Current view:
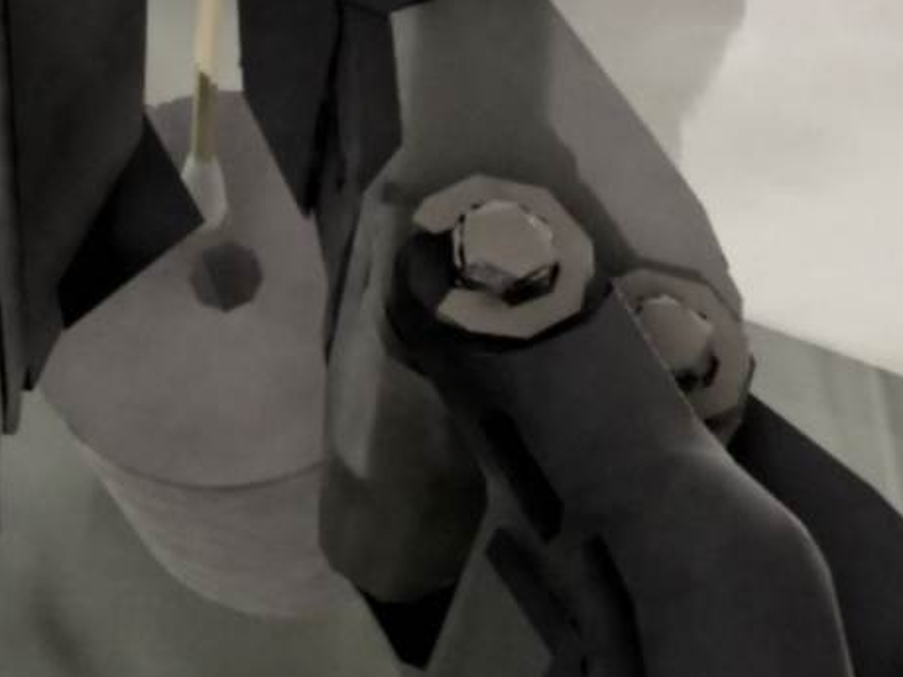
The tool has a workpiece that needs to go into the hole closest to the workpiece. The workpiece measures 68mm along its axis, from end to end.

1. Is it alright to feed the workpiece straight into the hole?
Not yet. Tilt the workpiece's tail end 14° to the left and 9° nearer to the camera, pivoting on its leading end. Move the workpiece 1.3 mm to the right and 3.9 mm nearer to the camera. Then guide it straight in.
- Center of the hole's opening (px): [226, 276]
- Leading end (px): [198, 240]
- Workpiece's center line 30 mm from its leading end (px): [209, 24]
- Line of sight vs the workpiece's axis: 35°
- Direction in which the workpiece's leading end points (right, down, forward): [-0.06, 0.68, 0.73]
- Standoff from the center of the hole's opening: 1.3 mm
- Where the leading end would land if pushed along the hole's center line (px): [200, 245]
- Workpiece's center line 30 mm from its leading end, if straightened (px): [141, 92]
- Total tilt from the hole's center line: 16°
